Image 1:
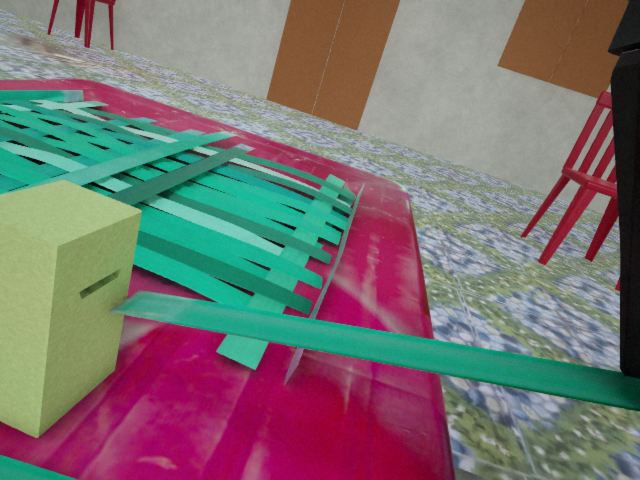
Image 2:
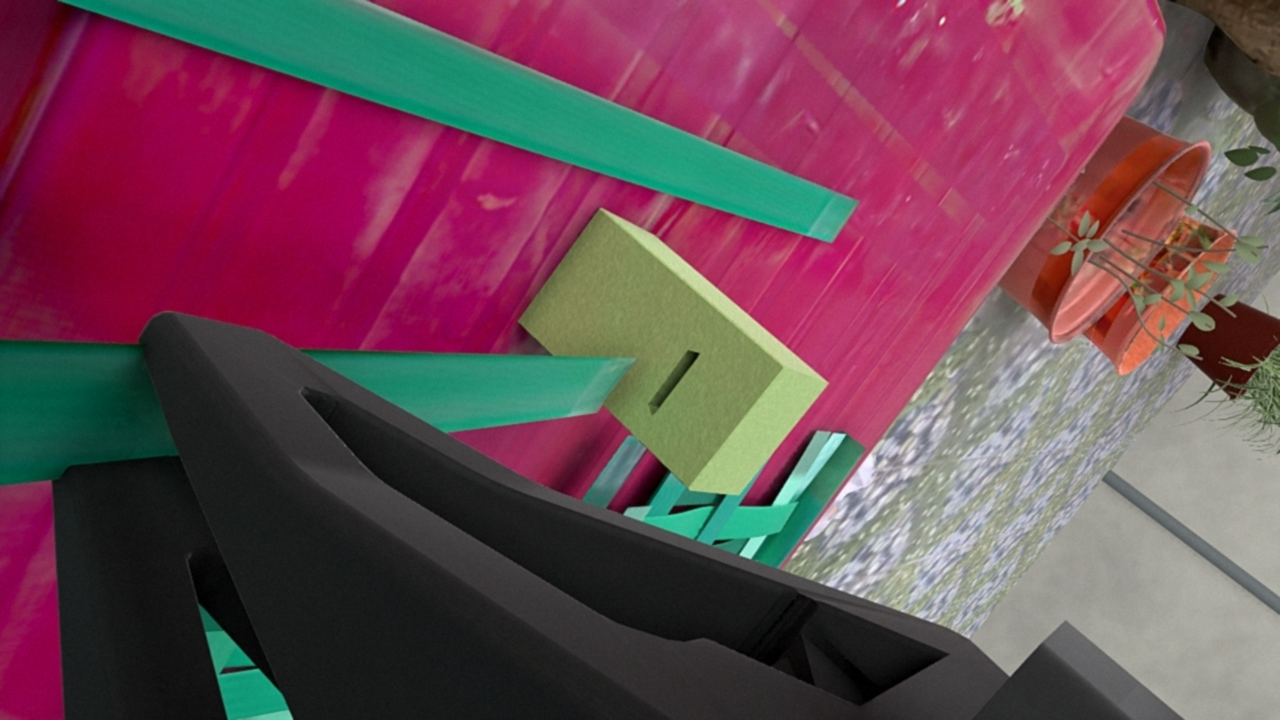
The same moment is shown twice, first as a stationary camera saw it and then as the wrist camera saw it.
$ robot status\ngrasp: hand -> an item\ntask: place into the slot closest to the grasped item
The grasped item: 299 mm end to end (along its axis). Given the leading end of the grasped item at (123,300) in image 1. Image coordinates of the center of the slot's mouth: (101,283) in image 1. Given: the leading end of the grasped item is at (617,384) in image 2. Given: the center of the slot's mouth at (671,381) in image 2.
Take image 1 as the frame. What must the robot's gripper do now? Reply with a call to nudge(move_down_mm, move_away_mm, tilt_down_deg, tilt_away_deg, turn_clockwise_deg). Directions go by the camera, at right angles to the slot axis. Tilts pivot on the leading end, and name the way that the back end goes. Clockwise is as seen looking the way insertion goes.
nudge(-2.0, -12.0, 11, 10, 0)

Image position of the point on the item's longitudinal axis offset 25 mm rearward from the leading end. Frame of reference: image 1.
(198,314)

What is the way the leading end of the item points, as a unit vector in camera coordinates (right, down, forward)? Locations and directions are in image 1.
[-0.97, -0.13, 0.22]

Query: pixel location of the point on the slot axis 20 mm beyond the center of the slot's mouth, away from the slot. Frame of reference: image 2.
(627,368)

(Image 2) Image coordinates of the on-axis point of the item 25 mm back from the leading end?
(579,386)

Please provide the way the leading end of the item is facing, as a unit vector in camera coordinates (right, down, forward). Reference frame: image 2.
[0.28, 0.01, 0.96]

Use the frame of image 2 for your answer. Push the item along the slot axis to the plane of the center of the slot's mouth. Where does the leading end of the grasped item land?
(622,386)

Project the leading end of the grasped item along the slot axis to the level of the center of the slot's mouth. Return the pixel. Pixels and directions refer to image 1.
(116,297)

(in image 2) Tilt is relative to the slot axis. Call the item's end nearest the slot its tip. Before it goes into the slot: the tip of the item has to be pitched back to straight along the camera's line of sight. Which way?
Toward the lens

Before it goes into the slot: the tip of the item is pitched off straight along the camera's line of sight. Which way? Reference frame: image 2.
Away from the lens
